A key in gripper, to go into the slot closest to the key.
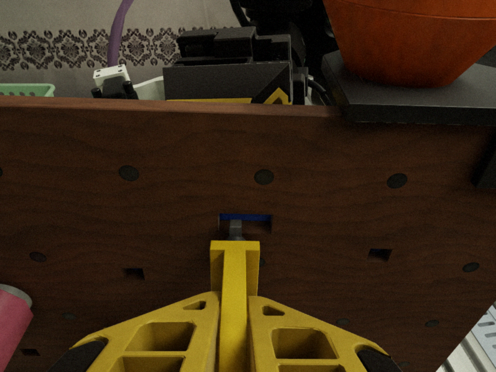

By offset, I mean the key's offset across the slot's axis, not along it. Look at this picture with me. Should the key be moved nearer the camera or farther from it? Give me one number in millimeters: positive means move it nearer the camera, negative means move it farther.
+5.3 mm
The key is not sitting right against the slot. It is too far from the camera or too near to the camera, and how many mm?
Too far from the camera, by 5.3 mm.
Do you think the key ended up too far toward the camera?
No
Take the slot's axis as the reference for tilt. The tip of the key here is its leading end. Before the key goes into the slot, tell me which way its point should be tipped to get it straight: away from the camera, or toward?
Toward
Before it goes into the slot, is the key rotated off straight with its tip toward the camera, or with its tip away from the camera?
It's rotated with its tip away from the camera.
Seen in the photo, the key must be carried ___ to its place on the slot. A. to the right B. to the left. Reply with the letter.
A
